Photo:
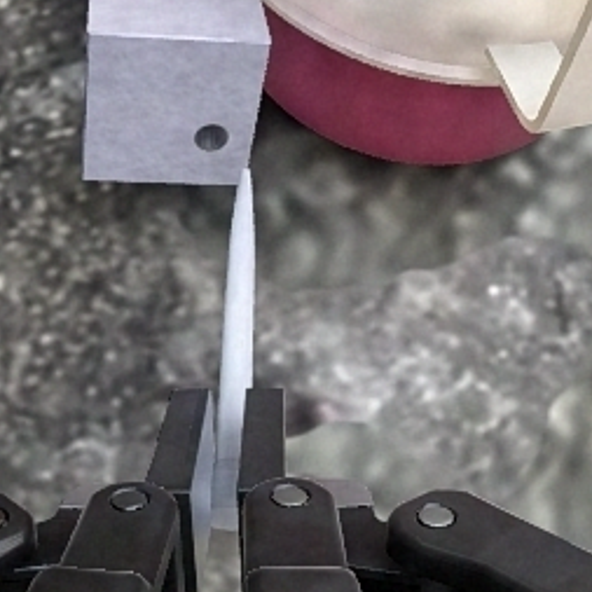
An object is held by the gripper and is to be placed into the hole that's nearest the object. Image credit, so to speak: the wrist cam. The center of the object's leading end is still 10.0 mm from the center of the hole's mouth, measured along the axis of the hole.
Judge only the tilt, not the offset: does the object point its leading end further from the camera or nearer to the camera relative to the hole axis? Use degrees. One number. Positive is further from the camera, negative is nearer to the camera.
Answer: -2
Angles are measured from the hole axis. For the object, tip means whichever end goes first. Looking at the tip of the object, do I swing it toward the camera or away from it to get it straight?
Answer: Away
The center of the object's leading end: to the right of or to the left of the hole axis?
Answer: right
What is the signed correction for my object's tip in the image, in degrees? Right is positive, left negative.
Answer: -8°
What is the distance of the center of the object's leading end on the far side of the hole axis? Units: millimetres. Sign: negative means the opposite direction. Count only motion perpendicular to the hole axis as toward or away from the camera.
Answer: 3.7
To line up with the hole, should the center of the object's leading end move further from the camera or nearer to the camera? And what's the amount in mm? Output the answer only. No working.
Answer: 3.7 mm nearer
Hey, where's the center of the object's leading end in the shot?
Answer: (245, 172)
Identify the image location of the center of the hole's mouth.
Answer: (211, 137)
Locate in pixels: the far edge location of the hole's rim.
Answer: (213, 150)
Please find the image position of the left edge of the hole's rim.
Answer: (195, 140)
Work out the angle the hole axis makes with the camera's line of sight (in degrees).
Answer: 39
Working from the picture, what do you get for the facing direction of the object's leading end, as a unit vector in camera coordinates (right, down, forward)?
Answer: [0.03, -0.69, 0.72]
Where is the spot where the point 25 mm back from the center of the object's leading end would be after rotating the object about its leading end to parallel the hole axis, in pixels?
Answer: (257, 247)
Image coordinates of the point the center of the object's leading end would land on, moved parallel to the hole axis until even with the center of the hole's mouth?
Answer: (240, 145)
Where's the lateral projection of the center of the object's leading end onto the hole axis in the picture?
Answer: (215, 164)
